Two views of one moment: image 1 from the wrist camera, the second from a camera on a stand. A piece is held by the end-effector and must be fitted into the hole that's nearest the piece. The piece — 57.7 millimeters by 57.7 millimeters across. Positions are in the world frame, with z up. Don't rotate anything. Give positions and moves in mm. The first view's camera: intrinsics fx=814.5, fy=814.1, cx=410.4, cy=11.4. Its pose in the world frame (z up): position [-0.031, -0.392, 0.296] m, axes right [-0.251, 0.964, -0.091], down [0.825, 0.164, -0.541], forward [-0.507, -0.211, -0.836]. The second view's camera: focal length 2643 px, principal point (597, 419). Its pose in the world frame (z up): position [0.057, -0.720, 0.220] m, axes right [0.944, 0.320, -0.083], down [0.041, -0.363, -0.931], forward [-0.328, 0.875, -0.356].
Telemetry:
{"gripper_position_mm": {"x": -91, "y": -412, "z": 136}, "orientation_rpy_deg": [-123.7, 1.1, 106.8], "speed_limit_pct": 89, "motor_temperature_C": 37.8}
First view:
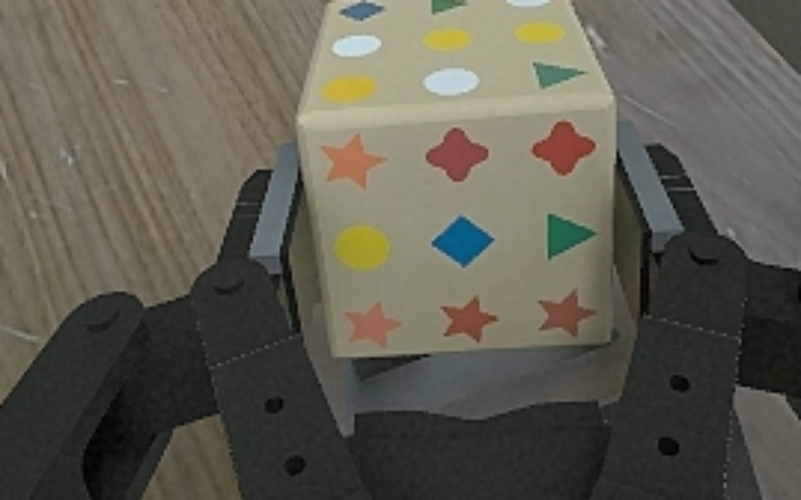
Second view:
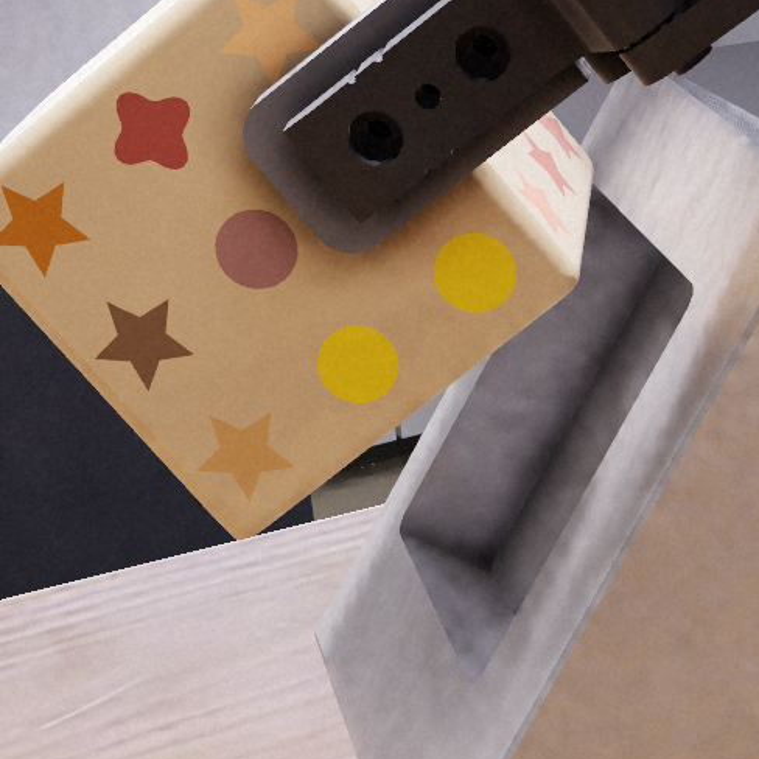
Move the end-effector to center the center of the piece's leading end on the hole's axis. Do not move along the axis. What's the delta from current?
{"x": 2, "y": -5, "z": -1}

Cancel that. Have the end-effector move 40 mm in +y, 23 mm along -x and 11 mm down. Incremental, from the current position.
{"x": -23, "y": 40, "z": -11}
